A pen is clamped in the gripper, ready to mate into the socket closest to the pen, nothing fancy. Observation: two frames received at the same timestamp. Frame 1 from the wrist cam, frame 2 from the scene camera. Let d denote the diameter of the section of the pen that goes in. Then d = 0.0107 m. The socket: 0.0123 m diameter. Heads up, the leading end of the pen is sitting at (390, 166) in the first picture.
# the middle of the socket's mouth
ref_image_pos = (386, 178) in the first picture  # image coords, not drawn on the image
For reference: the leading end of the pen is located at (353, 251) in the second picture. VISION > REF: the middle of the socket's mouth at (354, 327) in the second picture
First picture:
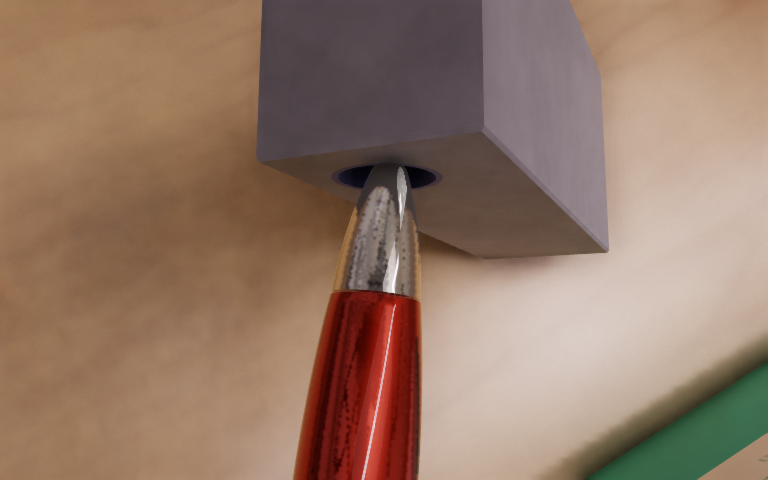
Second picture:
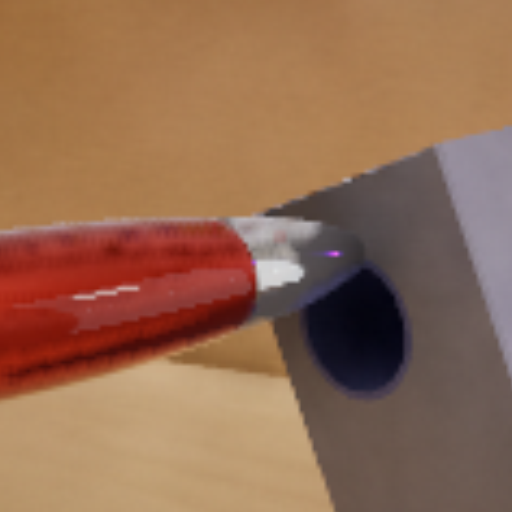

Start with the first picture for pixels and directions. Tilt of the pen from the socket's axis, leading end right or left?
Right

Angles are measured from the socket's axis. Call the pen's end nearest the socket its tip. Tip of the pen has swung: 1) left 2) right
2

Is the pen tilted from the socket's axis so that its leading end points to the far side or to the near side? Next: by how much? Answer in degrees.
Far side, 2°

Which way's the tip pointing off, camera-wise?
Away from the camera.

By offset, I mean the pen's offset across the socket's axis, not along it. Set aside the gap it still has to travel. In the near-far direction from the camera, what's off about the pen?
It's too near the camera.

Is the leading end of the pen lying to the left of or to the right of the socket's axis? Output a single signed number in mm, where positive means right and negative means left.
0.4
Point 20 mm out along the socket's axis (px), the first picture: (385, 340)
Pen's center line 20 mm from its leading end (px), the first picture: (372, 342)
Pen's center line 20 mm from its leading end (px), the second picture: (174, 285)
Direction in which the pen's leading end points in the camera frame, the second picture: [0.63, -0.17, 0.76]
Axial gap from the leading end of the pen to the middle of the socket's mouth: 0.5 mm
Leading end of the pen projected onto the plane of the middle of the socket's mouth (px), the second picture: (357, 250)
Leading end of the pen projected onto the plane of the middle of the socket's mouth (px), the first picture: (390, 162)

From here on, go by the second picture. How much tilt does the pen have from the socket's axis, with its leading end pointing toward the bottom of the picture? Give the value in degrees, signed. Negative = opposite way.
4

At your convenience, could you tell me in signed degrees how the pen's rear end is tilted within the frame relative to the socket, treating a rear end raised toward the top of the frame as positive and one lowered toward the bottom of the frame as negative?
+4°
